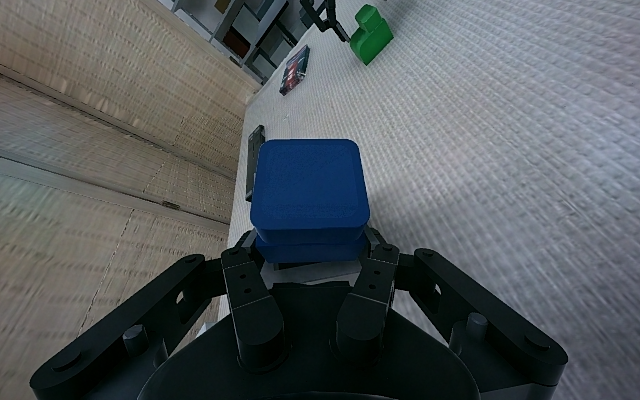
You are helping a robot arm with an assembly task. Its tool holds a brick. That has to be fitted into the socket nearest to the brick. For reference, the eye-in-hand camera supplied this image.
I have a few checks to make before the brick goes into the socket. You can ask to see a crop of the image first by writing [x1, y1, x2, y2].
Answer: [240, 140, 410, 310]
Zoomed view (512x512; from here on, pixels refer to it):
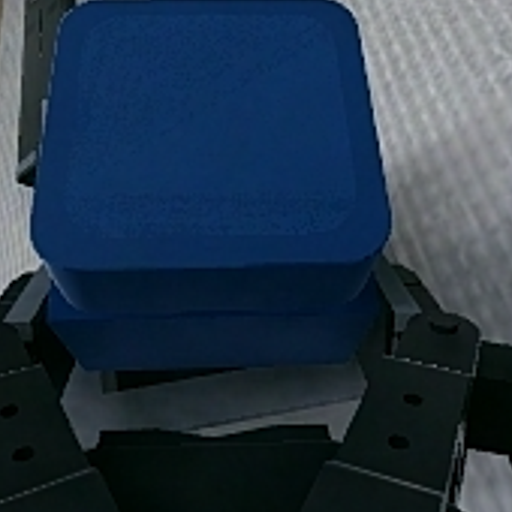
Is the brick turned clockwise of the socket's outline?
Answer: Yes.
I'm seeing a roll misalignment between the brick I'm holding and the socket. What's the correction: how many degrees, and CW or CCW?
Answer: 9° CCW
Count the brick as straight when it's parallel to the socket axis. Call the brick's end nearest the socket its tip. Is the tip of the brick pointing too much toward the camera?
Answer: No
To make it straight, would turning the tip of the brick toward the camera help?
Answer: Yes
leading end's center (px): (215, 246)
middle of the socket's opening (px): (213, 260)
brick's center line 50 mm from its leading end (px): (211, 139)
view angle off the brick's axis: 24°
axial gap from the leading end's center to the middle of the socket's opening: 8 mm
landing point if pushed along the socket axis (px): (215, 263)
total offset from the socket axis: 1 mm
